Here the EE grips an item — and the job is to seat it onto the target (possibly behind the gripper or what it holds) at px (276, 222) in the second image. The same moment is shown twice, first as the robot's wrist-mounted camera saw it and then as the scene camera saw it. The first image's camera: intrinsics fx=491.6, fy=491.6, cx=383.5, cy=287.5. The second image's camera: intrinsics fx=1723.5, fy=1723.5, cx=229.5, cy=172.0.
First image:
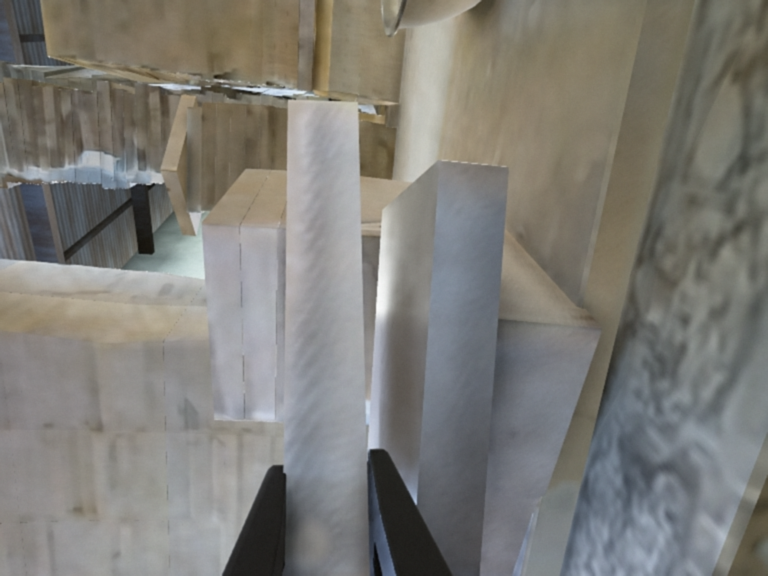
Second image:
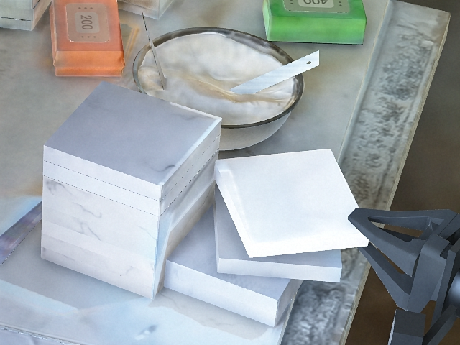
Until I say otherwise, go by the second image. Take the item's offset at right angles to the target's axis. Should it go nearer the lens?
Yes
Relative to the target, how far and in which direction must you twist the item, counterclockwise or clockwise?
Twist it 15° clockwise.
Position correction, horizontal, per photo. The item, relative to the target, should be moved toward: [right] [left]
Left
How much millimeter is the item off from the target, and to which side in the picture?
8.4 mm to the right
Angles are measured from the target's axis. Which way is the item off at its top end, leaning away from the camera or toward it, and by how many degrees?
Toward the camera, 4°
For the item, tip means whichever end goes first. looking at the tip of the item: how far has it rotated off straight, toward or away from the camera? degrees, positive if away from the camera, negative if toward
+4°
